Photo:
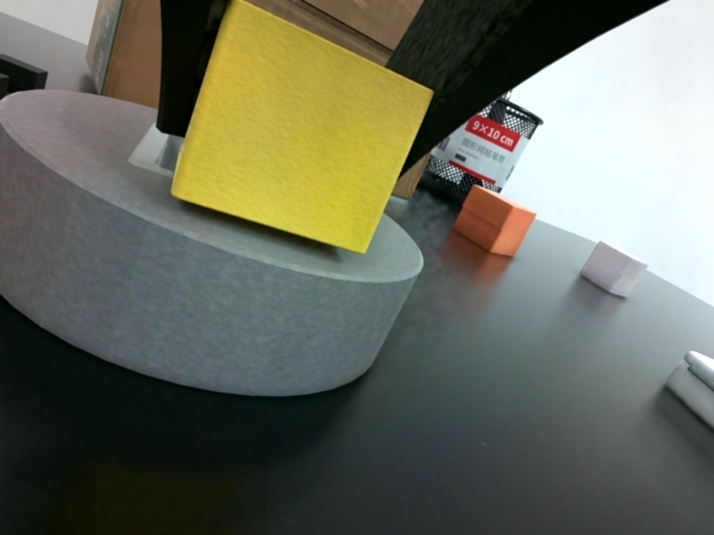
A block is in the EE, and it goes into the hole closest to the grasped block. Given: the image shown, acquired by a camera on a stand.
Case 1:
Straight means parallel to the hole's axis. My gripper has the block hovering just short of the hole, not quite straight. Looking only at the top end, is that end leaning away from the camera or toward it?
Away from the camera.

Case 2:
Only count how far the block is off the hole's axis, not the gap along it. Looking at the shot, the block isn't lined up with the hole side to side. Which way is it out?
Right

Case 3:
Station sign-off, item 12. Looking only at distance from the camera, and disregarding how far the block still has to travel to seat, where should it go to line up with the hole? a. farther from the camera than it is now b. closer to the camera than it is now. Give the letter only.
a

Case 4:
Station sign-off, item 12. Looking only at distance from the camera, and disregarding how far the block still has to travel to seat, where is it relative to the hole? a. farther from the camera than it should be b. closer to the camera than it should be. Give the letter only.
b

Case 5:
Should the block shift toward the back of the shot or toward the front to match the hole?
Toward the back
